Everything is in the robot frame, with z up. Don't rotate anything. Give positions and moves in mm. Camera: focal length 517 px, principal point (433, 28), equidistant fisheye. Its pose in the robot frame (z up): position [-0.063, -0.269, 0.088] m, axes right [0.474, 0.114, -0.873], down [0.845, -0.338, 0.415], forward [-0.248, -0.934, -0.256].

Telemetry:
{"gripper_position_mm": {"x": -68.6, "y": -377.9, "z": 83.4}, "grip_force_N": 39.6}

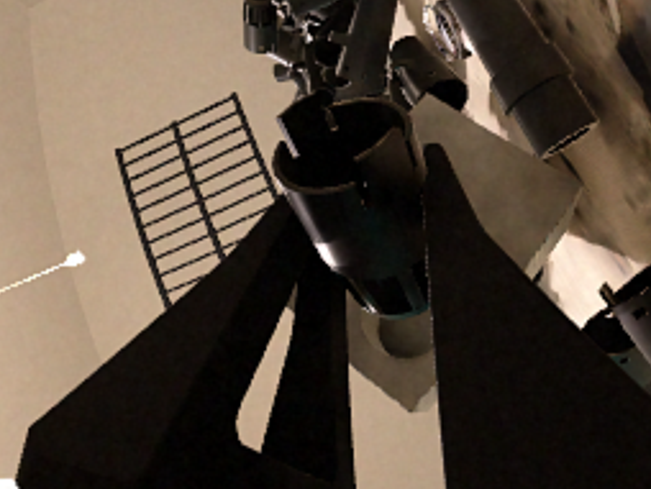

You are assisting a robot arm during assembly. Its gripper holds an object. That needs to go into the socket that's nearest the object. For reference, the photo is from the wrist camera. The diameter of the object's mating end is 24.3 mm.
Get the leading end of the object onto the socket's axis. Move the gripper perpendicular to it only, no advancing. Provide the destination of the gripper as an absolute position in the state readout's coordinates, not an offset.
{"x": -70.3, "y": -378.7, "z": 88.9}
